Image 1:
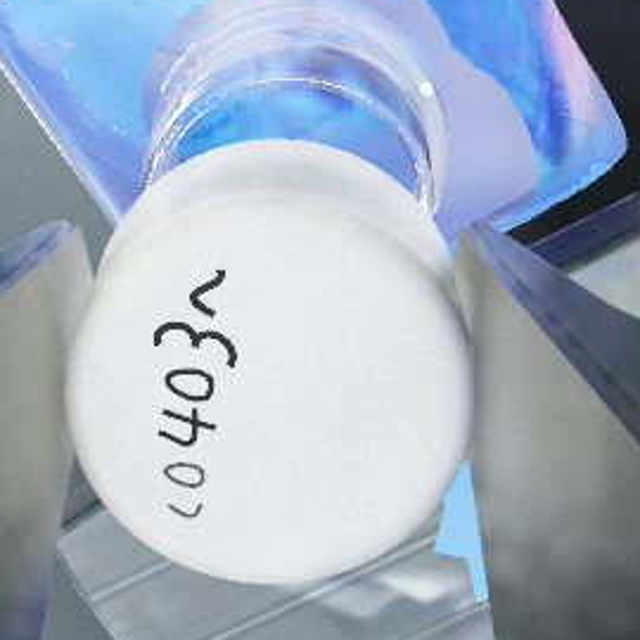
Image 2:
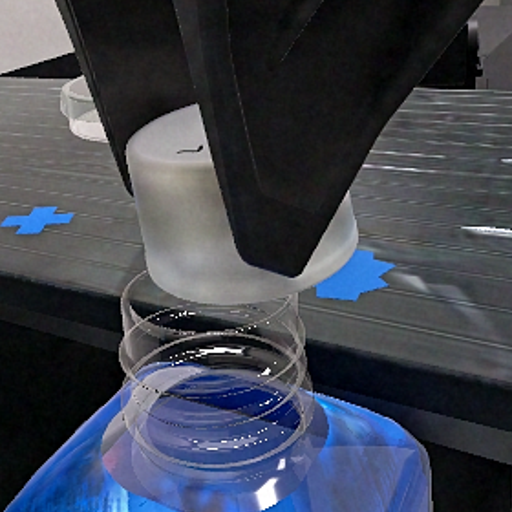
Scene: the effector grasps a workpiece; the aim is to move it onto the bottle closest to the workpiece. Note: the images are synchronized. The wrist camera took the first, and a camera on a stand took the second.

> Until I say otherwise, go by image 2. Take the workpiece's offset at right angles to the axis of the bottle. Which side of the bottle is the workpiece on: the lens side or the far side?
the far side

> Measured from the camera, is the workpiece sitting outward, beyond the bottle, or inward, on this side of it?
Outward

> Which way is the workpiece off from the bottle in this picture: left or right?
right

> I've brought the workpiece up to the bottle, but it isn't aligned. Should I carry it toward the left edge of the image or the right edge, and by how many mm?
The left edge, 9 mm

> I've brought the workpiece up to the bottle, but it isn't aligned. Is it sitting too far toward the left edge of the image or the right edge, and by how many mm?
The right edge, 9 mm

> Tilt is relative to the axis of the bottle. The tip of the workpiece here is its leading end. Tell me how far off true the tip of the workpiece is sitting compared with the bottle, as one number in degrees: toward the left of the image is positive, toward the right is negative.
-6°

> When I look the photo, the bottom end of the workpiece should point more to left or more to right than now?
left

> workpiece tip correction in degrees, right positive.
-6

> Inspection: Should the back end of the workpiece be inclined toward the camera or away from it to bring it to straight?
The back end should be inclined 3° away from the camera.

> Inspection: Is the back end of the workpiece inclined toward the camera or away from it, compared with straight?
The back end is inclined 3° toward the camera.
